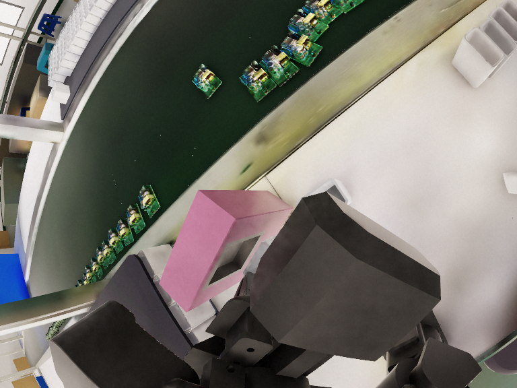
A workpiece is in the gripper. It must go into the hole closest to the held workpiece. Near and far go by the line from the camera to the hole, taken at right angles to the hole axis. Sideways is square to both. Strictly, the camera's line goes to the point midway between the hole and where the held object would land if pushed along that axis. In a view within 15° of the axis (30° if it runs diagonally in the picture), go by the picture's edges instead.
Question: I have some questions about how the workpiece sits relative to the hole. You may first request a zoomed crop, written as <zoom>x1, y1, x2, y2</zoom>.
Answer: <zoom>170, 150, 330, 310</zoom>
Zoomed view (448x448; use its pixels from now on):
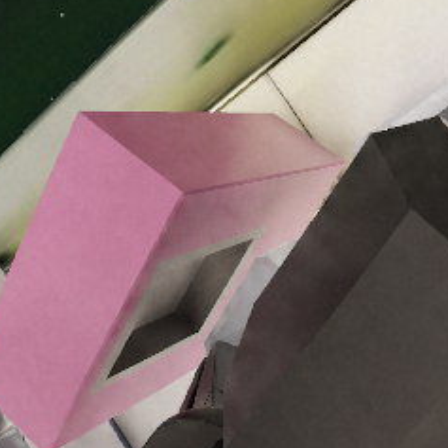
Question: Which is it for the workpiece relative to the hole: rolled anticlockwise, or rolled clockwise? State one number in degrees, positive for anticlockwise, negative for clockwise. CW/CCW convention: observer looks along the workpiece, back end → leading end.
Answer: 9.8
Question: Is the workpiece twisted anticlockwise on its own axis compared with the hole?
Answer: Yes
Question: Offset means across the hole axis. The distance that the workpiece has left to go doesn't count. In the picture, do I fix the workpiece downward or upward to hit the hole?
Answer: Fix it downward in the picture.
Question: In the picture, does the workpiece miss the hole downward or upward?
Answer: It misses upward in the picture.
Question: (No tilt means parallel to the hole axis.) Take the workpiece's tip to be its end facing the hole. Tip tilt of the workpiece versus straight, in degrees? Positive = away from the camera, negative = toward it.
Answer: +1.6°
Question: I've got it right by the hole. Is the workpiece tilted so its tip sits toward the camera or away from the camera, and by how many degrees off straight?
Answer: Tip away from the camera, 1.6°
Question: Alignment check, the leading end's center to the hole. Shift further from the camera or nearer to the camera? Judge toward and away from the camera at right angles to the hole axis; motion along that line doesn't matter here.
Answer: Nearer
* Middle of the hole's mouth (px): x=184, y=305
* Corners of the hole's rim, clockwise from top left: x=165, y=269, x=254, y=237, x=198, y=331, x=105, y=379
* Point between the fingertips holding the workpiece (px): x=228, y=360
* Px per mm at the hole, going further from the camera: 1.1
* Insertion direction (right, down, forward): [-0.77, -0.52, 0.37]
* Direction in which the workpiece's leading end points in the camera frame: [-0.71, -0.58, 0.41]
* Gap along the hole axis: 15 mm
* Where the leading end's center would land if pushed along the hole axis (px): x=238, y=244
